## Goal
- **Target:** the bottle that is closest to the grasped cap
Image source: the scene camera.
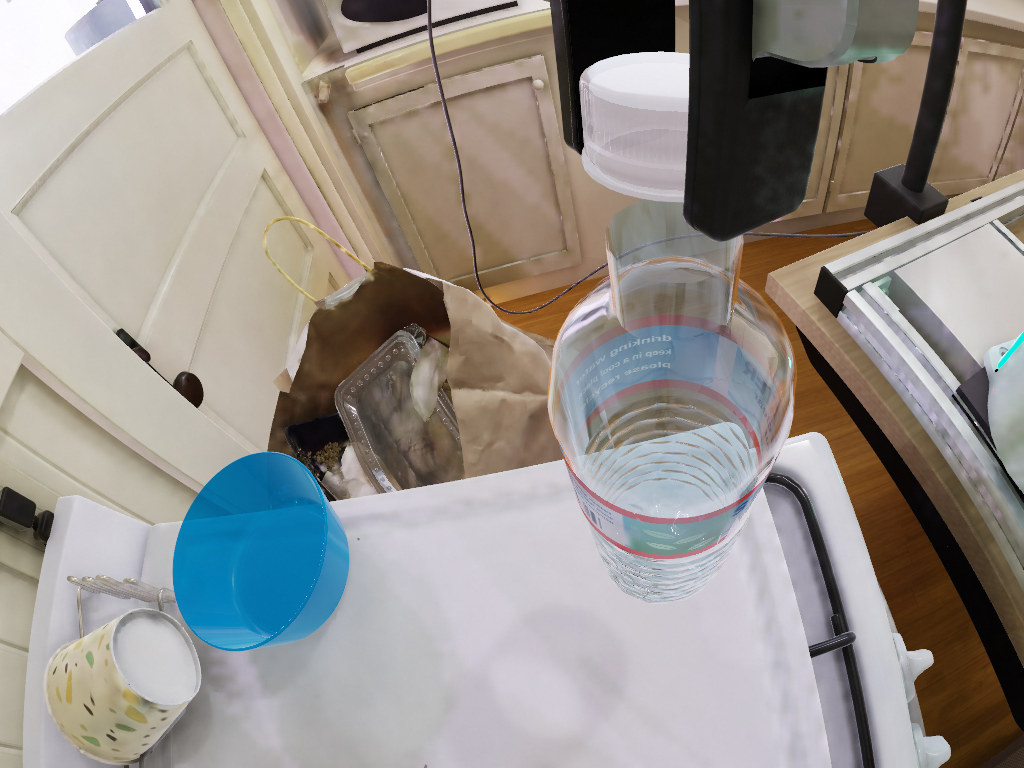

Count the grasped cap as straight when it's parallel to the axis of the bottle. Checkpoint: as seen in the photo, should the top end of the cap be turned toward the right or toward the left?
left
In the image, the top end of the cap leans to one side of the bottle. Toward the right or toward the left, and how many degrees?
Toward the right, 3°
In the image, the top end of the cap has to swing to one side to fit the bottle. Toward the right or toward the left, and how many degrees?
Toward the left, 3°
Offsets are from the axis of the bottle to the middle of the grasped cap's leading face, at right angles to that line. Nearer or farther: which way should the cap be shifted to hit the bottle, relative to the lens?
Nearer
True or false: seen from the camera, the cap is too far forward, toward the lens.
False
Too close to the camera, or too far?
Too far.
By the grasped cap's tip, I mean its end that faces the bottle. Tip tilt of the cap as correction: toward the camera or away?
As correction, the tip should be tilted 5° away from the camera.
